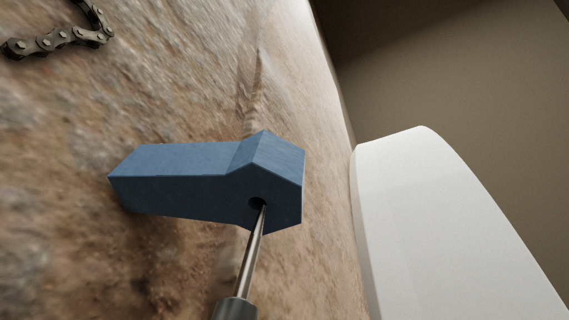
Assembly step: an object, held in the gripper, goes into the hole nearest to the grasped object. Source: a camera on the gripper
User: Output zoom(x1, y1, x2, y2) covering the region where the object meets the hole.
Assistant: zoom(220, 170, 320, 270)
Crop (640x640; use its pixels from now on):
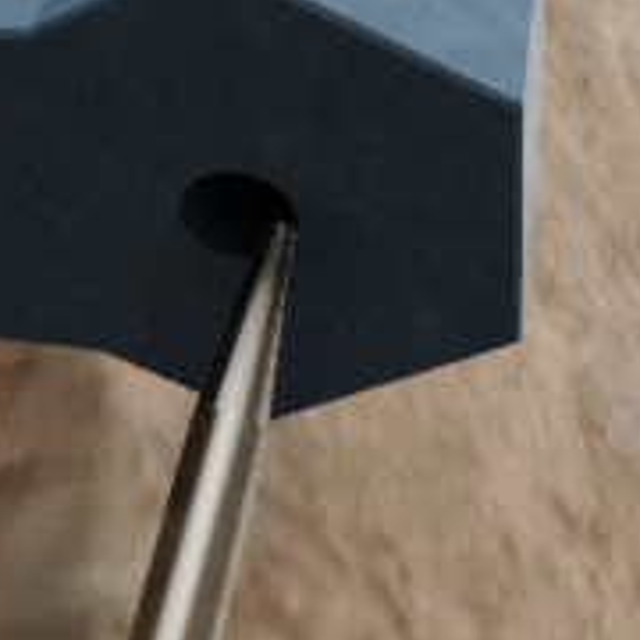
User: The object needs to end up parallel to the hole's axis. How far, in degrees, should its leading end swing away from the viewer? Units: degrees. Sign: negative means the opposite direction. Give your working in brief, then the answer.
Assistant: Leading end at (279, 229)
30 mm back along its center line: (200, 543)
If it were straight, that would be at (200, 539)
The difference has a component of 4.2 px away from the viewer
At about 8.19 px/mm, that's 4.2 / 8.19 = 0.5 mm
Its back end leans asin(0.5 / 30) = 1° that way, so its leading end points toward the viewer
So: 1
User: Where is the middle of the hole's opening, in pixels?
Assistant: (238, 216)
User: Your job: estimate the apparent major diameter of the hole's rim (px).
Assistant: 120 px
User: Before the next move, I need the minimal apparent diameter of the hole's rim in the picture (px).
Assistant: 84 px
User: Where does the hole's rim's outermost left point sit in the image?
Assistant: (178, 201)
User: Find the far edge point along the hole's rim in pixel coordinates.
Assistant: (227, 256)
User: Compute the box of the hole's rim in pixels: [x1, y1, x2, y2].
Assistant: [178, 172, 298, 259]
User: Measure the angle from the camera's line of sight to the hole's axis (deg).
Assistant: 47°
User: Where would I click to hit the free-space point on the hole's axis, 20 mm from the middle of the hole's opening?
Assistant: (184, 407)
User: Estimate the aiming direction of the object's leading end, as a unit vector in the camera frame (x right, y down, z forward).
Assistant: [0.12, -0.60, 0.79]
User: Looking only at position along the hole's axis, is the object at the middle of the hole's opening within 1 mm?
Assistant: Yes
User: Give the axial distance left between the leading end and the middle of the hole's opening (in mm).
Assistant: 0.6 mm
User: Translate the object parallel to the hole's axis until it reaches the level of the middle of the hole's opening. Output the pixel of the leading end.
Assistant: (280, 224)
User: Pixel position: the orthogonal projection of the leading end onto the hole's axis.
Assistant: (236, 221)
